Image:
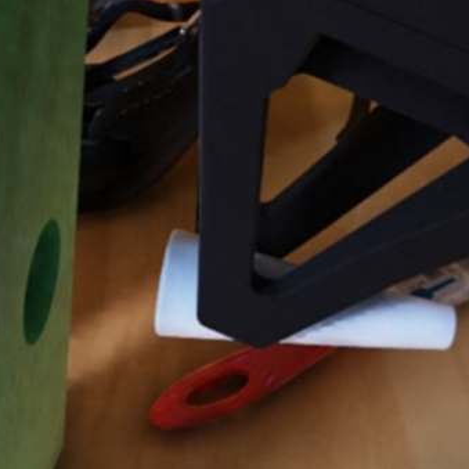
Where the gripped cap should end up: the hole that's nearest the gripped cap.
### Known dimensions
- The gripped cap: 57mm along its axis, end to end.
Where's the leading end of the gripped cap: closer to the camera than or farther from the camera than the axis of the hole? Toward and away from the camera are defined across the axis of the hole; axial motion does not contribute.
Closer
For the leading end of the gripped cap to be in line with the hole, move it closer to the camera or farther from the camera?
Farther
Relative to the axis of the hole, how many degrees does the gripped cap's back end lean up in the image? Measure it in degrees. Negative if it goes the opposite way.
0
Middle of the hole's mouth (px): (42, 281)
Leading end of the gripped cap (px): (164, 281)
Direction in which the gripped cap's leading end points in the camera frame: [-0.96, -0.15, 0.22]
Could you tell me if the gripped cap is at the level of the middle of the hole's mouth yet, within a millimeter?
No
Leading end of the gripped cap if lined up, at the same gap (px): (162, 302)
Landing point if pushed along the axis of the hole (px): (43, 260)
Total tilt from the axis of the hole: 0°
